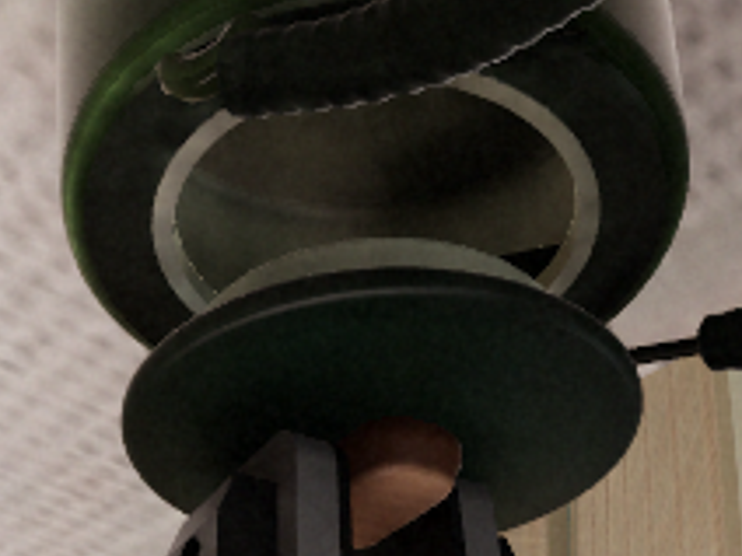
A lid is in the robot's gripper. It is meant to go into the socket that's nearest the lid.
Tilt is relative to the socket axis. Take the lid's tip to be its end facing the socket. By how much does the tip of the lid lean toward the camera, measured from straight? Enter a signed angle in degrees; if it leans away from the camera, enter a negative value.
2°

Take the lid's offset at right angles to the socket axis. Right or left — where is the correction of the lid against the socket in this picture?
Right

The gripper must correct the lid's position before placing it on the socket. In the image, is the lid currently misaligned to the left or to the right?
To the left

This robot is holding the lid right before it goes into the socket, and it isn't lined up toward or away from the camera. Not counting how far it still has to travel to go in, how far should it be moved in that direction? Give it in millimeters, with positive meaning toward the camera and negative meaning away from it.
+2.9 mm
